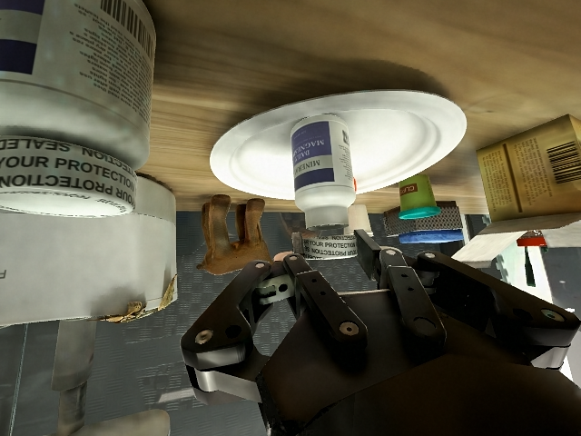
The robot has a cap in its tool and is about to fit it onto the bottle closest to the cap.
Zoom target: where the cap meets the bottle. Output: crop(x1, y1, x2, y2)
crop(270, 180, 370, 280)
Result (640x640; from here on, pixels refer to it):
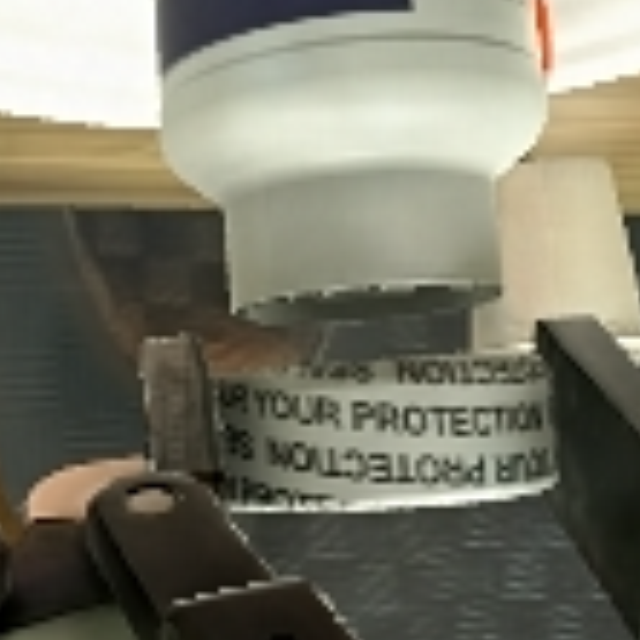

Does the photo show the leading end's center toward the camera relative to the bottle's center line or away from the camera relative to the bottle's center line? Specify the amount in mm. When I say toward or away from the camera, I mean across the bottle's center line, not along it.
Unclear from this view: probably between 8.0 mm toward and 14.0 mm away. A closer look or another angle would help.

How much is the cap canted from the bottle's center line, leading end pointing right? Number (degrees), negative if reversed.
0

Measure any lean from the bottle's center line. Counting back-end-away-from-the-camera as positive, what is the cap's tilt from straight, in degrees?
4 degrees

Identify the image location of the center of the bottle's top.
(366, 306)

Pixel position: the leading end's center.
(371, 362)

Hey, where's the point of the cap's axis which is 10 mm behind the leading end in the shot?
(379, 449)

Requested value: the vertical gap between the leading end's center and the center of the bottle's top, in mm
6.6 mm

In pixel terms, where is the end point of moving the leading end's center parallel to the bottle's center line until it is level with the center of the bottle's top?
(366, 306)

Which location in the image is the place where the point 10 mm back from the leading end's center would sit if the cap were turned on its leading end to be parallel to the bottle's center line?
(379, 449)
